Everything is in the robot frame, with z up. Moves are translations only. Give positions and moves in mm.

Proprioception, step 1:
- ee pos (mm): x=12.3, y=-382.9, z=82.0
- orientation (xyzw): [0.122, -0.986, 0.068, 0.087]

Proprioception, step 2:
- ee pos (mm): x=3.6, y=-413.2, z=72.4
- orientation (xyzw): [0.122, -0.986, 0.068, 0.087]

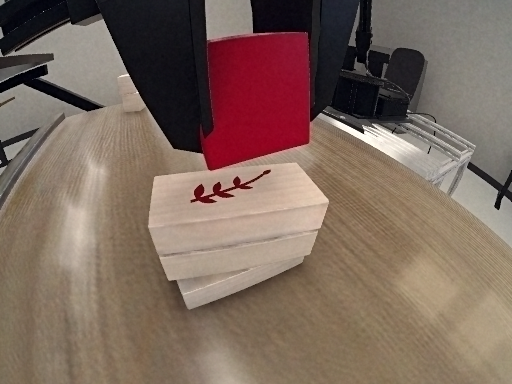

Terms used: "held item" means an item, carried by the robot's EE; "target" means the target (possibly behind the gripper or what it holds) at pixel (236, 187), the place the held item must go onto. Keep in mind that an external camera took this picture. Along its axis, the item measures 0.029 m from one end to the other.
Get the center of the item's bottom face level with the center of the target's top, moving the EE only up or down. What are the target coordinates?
x=3.6, y=-413.2, z=52.1
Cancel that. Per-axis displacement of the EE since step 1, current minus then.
x=-8.7, y=-30.3, z=-9.6
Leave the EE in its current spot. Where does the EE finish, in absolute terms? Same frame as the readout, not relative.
x=3.6, y=-413.2, z=72.4
